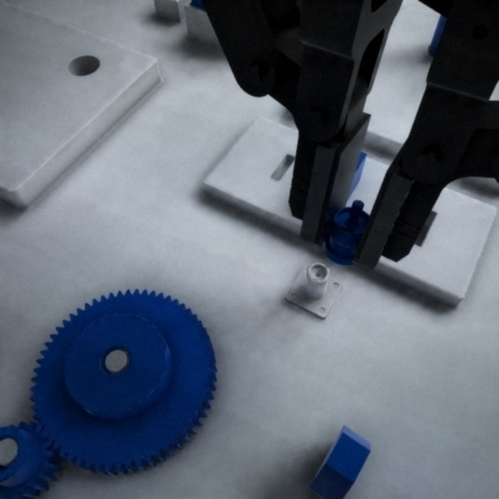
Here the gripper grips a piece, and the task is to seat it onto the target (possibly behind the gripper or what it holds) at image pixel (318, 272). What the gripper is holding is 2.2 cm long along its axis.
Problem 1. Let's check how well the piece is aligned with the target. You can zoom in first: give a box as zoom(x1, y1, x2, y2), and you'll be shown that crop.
zoom(270, 180, 410, 320)
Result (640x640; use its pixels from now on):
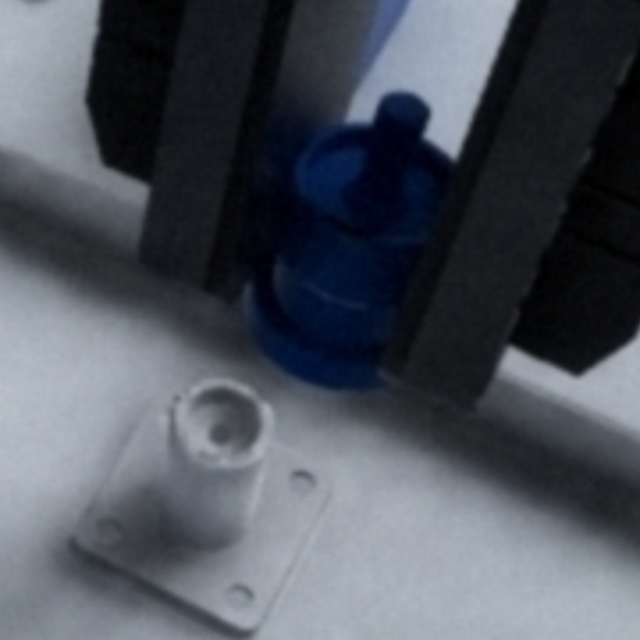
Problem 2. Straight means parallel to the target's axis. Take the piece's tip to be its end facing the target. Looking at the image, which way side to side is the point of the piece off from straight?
Left
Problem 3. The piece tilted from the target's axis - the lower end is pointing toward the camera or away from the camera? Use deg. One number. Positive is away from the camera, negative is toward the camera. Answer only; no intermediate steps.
-10
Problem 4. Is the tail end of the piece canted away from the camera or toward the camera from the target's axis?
away
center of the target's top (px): (222, 421)
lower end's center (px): (335, 324)
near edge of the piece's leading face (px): (320, 392)
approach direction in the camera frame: [0.02, 0.53, 0.84]
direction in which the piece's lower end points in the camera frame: [-0.06, 0.66, 0.75]
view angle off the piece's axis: 44°
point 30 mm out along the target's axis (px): (268, 202)
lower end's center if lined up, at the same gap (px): (244, 315)
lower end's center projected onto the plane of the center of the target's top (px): (305, 429)
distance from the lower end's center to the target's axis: 6.6 mm
